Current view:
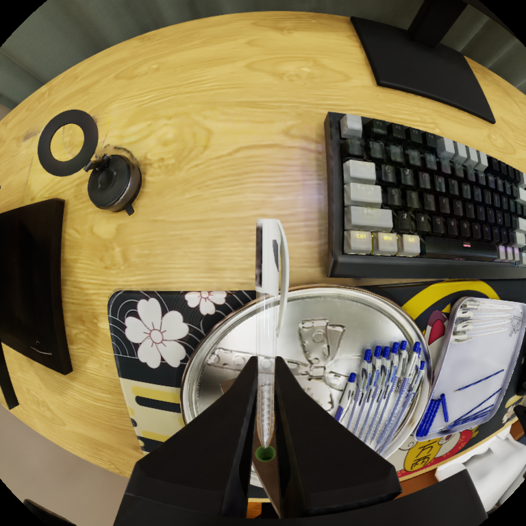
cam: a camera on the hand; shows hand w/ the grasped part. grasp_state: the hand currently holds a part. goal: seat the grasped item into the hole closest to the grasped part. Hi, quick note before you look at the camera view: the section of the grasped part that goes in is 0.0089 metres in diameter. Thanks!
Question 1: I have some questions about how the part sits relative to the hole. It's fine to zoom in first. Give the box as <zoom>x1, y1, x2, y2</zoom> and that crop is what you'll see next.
<zoom>210, 400, 310, 500</zoom>
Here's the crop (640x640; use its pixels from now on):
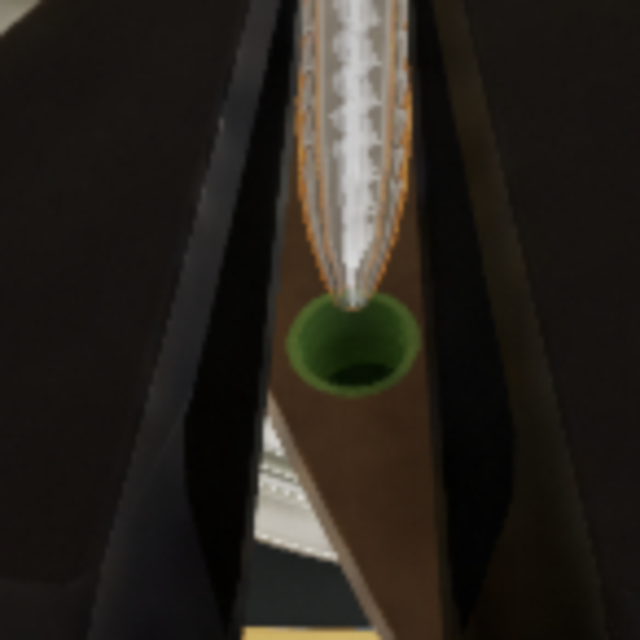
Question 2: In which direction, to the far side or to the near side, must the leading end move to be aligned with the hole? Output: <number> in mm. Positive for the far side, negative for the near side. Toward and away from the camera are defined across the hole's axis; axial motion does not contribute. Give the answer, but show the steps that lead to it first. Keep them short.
Leading end at (351, 297), hole at (353, 341)
Gap along the axis ≈ 0.5 mm
Pushed straight in, it lands at (351, 300)
Its miss has a component of 41.3 px to the far side
Scale that way ≈ 8.79 px/mm
Offset = 41.3 / 8.79 = 4.7 mm
Answer: -4.7
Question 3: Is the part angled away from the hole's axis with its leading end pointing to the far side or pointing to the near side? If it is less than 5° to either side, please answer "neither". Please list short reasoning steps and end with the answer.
Leading end at (351, 297)
30 mm back along its center line: (354, 102)
If it were straight, that would be at (321, 144)
The difference has a component of 38.8 px to the far side
At about 9.69 px/mm, that's 38.8 / 9.69 = 4.0 mm
Its tail end leans asin(4.0 / 30) = 8° that way, so its leading end points to the near side
Answer: Near side
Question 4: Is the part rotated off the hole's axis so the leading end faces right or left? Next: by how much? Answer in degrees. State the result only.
Left, 6°
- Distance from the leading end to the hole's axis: 4.7 mm
